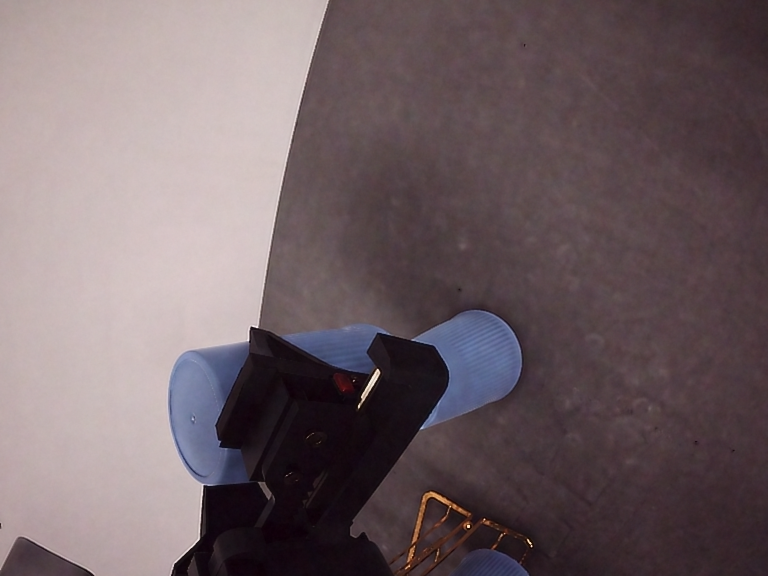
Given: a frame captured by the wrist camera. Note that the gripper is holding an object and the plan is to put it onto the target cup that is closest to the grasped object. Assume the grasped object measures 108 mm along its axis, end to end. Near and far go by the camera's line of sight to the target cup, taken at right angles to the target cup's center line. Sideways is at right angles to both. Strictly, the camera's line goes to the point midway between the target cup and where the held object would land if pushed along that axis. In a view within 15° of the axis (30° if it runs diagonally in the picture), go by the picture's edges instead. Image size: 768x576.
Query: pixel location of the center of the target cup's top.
(403, 391)

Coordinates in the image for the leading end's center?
(361, 394)

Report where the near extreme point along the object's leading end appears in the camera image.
(417, 371)

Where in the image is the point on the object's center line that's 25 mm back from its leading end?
(331, 399)

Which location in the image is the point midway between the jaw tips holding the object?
(239, 388)

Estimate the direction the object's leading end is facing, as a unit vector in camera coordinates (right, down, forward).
[0.60, 0.09, 0.79]

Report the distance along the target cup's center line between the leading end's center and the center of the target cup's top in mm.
38 mm

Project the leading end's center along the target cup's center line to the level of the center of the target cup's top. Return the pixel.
(401, 378)

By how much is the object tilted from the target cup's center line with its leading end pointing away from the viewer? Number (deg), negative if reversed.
+7

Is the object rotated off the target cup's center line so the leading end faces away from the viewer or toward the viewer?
away
